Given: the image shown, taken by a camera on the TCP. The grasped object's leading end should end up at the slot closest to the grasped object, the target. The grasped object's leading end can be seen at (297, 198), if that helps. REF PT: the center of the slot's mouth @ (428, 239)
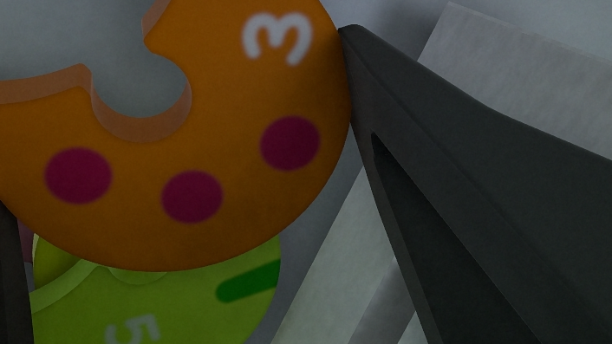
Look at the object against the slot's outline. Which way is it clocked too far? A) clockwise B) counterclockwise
A
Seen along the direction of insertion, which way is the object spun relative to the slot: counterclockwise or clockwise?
It's spun clockwise.
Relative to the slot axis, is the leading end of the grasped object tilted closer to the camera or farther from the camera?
Closer
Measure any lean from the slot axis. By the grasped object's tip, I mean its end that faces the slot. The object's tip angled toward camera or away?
toward
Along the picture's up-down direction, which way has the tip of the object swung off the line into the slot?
Downward
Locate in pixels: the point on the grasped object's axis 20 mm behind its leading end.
(195, 124)
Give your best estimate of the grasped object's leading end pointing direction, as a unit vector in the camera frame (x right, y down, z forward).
[0.69, 0.54, 0.49]
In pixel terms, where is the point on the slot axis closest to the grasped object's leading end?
(297, 199)
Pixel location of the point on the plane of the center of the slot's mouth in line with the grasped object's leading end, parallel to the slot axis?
(428, 239)
